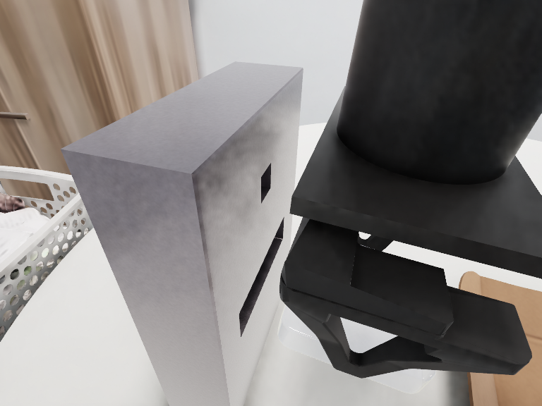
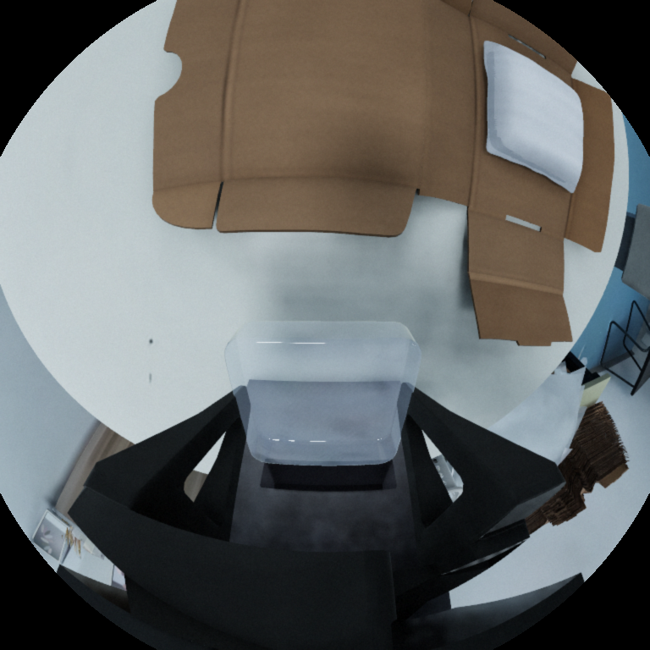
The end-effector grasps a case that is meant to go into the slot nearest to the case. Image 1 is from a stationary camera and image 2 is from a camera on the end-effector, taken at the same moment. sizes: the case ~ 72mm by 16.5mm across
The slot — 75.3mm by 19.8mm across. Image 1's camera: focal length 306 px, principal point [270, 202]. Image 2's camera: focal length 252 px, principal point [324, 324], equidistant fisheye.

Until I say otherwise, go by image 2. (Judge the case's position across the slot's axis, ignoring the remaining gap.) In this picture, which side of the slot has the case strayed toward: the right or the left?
It has strayed toward the left.
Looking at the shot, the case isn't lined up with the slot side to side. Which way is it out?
Left
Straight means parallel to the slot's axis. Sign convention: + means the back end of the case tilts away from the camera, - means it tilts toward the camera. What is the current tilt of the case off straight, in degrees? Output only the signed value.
+6
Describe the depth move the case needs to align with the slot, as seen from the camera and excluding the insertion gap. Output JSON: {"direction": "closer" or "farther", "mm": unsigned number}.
{"direction": "closer", "mm": 5.6}
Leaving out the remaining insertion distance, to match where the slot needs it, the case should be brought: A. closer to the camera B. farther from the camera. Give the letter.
A
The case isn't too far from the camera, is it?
Yes, it is.
